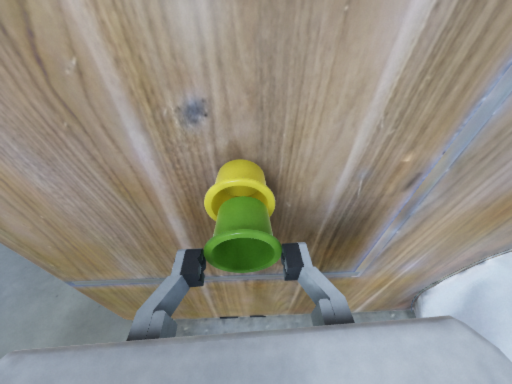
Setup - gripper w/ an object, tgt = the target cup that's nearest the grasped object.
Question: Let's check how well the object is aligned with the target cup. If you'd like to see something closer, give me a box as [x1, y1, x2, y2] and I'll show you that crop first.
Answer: [170, 170, 280, 280]
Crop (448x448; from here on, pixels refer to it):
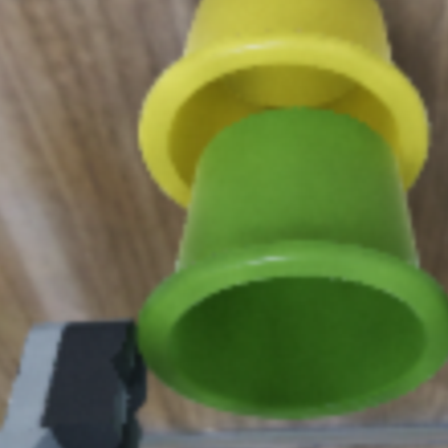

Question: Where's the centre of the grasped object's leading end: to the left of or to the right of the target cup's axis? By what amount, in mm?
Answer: 2.6 mm right

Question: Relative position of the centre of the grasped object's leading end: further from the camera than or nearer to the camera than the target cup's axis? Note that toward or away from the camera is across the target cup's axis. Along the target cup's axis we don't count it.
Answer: further

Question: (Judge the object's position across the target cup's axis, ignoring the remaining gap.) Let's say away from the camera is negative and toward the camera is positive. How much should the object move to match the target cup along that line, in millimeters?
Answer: +5.4 mm

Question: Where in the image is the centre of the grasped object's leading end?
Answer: (298, 178)

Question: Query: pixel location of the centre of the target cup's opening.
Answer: (285, 153)

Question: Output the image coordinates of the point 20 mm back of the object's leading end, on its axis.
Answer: (298, 264)

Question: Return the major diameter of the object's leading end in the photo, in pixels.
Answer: 202

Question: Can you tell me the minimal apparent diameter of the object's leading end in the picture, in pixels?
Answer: 133

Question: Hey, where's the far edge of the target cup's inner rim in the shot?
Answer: (284, 225)

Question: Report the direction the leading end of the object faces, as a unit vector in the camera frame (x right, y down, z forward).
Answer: [-0.05, -0.68, 0.73]

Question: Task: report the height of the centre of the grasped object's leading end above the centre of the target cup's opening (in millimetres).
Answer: 1.5

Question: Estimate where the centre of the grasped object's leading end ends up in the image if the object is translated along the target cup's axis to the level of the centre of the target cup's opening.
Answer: (298, 172)

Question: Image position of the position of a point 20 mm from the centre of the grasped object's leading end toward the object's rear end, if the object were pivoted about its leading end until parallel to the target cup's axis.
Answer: (297, 264)

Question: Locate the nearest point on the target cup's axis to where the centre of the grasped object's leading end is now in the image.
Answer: (285, 159)
